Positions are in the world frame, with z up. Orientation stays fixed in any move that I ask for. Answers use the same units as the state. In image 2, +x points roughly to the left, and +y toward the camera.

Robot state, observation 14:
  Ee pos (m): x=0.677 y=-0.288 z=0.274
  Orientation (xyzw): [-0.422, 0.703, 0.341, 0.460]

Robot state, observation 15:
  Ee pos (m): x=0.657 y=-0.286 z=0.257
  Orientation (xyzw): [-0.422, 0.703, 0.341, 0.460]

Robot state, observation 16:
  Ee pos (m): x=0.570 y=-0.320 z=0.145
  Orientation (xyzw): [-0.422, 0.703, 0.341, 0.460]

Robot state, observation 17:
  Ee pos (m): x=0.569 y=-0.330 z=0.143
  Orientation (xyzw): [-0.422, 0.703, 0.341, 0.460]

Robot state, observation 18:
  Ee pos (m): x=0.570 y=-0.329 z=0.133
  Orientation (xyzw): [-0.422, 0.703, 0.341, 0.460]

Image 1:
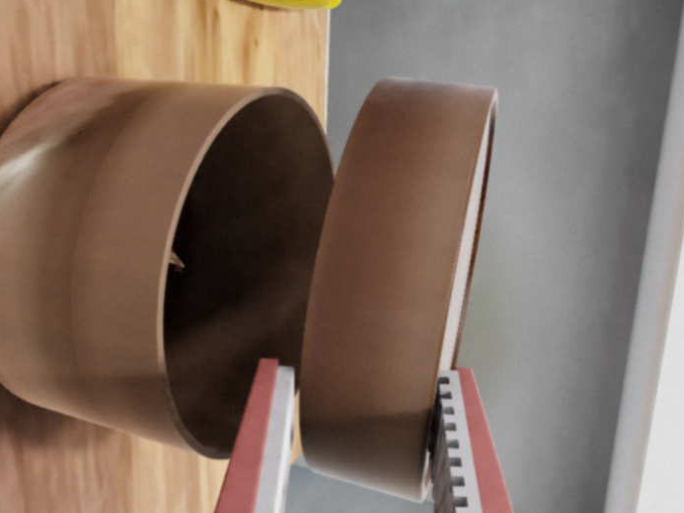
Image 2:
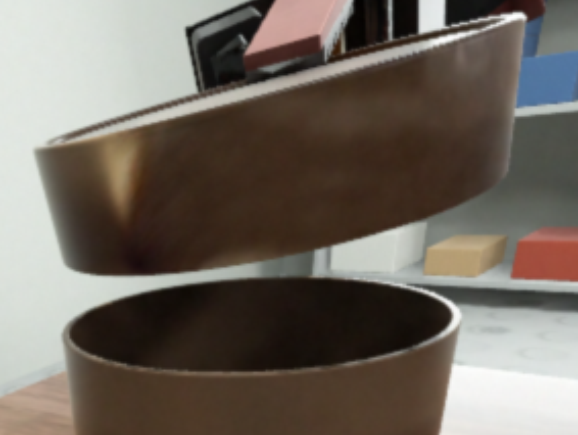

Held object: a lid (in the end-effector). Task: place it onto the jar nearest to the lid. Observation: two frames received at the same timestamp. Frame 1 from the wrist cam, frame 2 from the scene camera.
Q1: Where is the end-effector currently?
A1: x=0.570 y=-0.329 z=0.133
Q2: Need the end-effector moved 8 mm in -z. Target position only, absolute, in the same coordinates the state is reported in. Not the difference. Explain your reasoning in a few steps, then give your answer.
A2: Now at x=0.570 y=-0.329 z=0.133
Move by x=0.000 y=0.000 z=-0.008
x: 0.570 + 0.000 = 0.570
y: -0.329 + 0.000 = -0.329
z: 0.133 - 0.008 = 0.125
So: x=0.570 y=-0.329 z=0.125
